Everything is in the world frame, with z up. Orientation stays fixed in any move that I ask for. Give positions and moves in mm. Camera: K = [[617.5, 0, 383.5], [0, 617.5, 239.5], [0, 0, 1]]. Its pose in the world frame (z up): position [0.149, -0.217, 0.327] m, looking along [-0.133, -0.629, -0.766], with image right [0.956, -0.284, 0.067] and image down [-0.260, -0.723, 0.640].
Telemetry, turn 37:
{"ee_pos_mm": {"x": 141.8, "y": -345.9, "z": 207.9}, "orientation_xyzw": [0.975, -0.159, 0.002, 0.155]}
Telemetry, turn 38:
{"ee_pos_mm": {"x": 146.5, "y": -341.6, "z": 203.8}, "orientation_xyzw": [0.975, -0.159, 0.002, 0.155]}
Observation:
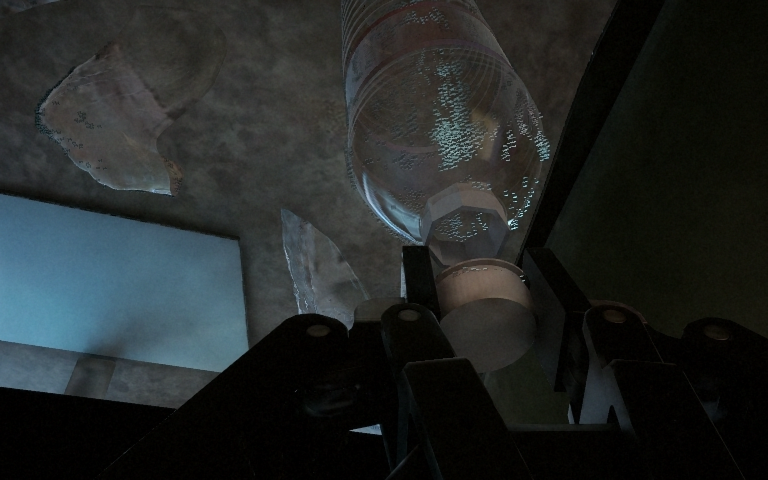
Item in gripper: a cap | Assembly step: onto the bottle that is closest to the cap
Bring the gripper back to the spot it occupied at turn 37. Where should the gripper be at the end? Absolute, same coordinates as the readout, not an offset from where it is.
{"x": 141.8, "y": -345.9, "z": 207.9}
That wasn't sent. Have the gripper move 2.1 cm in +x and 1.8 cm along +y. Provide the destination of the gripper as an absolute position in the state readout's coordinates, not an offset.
{"x": 167.5, "y": -323.6, "z": 203.8}
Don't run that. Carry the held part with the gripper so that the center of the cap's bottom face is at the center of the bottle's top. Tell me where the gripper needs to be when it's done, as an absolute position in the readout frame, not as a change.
{"x": 148.4, "y": -334.2, "z": 187.1}
